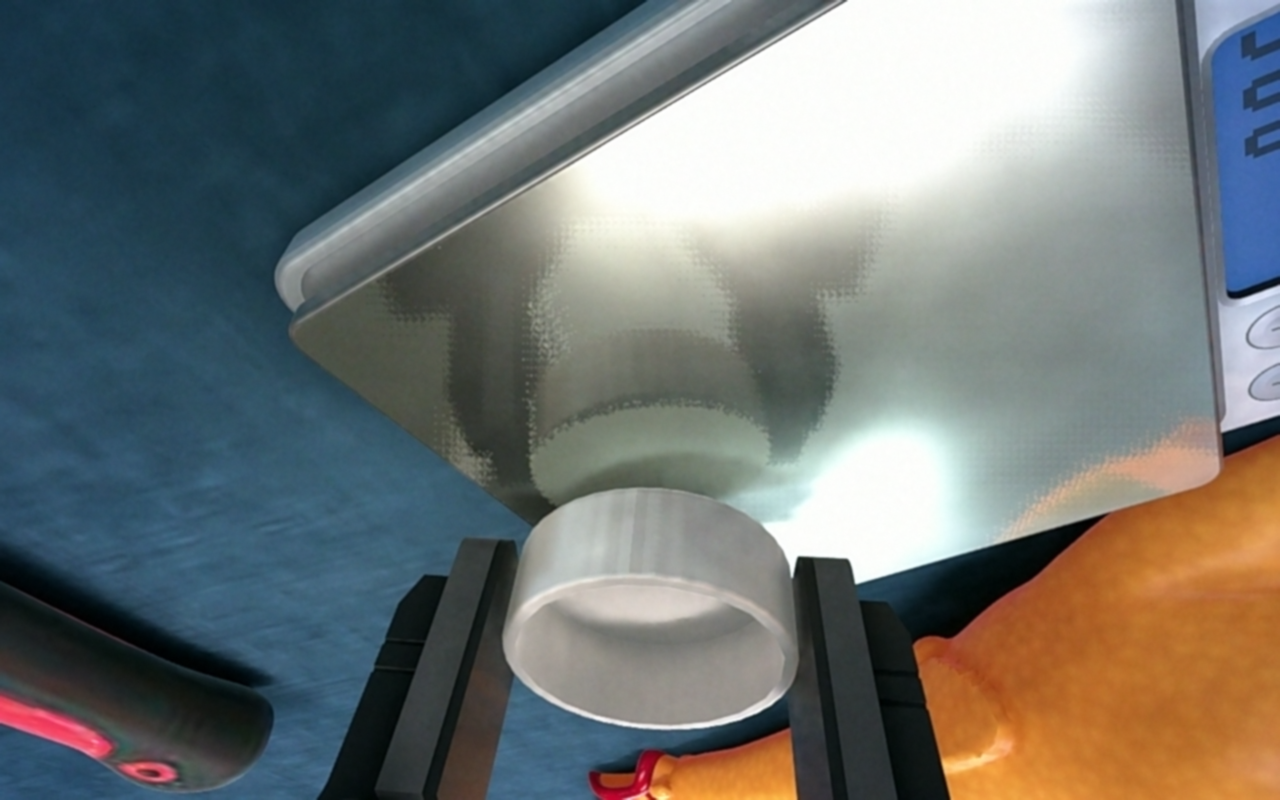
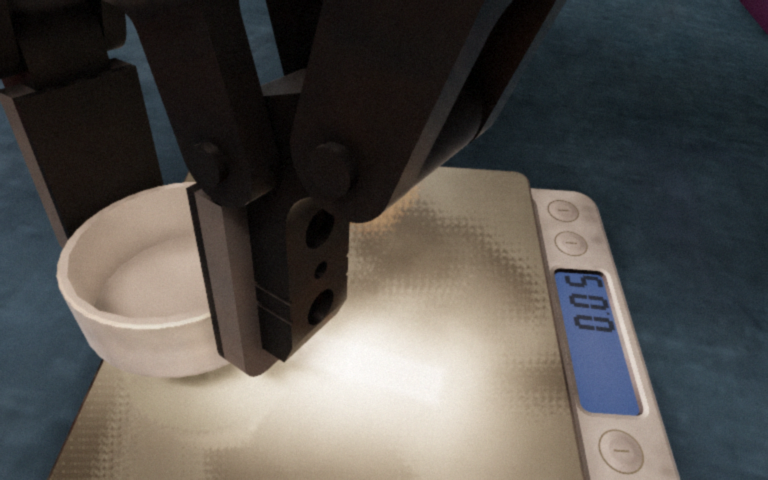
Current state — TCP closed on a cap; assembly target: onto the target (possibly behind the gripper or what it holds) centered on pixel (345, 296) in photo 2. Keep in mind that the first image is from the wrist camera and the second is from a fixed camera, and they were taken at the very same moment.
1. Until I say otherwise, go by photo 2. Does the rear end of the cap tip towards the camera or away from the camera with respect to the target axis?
away
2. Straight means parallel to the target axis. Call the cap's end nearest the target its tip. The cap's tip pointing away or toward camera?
toward
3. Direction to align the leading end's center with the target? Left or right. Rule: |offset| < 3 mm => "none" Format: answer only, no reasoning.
right
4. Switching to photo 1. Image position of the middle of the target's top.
[805, 416]
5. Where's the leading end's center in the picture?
[655, 569]
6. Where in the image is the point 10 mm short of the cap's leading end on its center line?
[651, 627]
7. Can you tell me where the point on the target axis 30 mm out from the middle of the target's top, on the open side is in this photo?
[848, 618]
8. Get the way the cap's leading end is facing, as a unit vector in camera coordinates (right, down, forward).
[0.07, -0.67, 0.74]
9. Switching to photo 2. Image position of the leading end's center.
[192, 299]
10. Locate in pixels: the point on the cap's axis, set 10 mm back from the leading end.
[181, 264]
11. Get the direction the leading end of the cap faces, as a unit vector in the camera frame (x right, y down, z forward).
[-0.03, 0.75, 0.66]
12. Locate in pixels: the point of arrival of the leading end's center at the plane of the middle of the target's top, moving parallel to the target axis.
[202, 323]
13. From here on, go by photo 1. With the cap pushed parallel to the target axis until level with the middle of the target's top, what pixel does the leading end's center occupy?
[653, 517]
